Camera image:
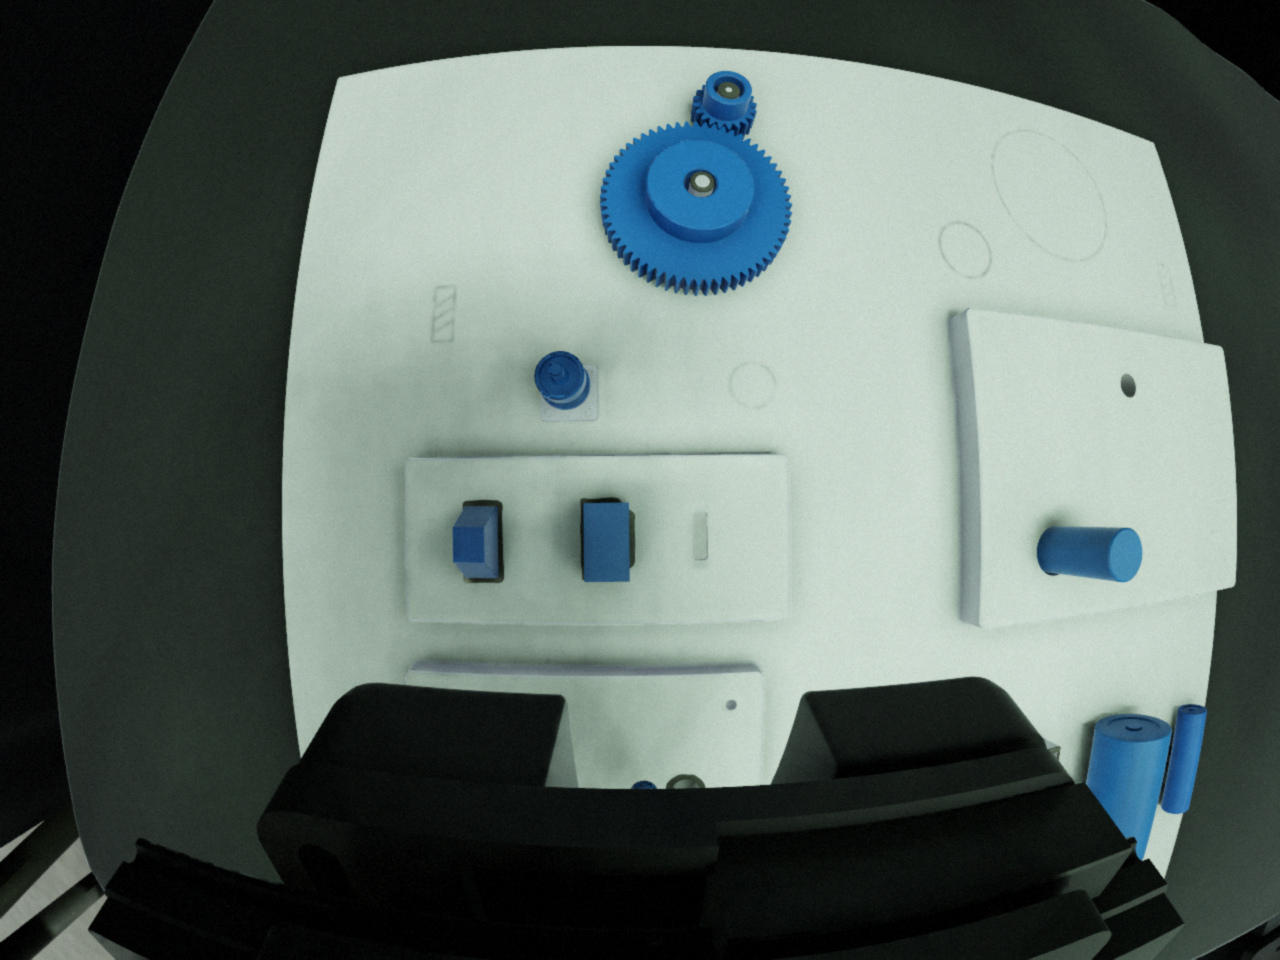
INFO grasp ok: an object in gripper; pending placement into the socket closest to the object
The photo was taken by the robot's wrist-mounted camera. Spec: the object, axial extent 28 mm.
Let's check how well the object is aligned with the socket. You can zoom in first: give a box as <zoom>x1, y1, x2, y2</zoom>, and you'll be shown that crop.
<zoom>590, 700, 760, 870</zoom>
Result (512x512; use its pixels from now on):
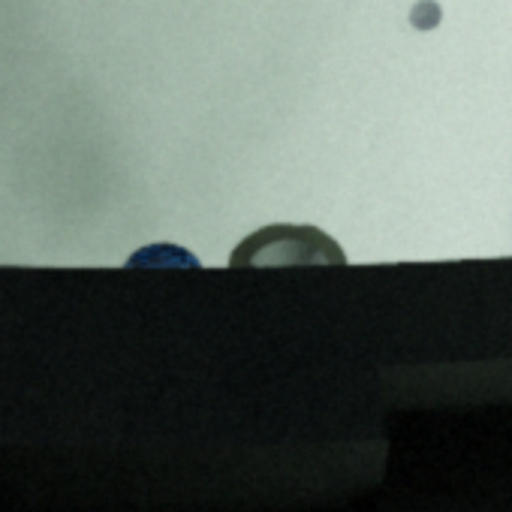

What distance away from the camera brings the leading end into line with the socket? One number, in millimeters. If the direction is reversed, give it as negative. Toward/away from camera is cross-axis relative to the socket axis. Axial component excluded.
7.9

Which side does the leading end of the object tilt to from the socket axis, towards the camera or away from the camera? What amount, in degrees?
12.2° away

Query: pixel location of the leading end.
[162, 281]

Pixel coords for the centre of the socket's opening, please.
[287, 276]

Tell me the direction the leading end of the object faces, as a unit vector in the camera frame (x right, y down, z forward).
[-0.01, 0.26, 0.97]

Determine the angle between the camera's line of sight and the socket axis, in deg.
26.6

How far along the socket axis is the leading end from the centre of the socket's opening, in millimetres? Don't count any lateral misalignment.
13.6 mm

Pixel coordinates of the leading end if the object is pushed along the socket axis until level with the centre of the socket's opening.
[159, 224]

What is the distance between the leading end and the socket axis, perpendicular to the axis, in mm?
14.7

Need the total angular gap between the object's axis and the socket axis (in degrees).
12.2
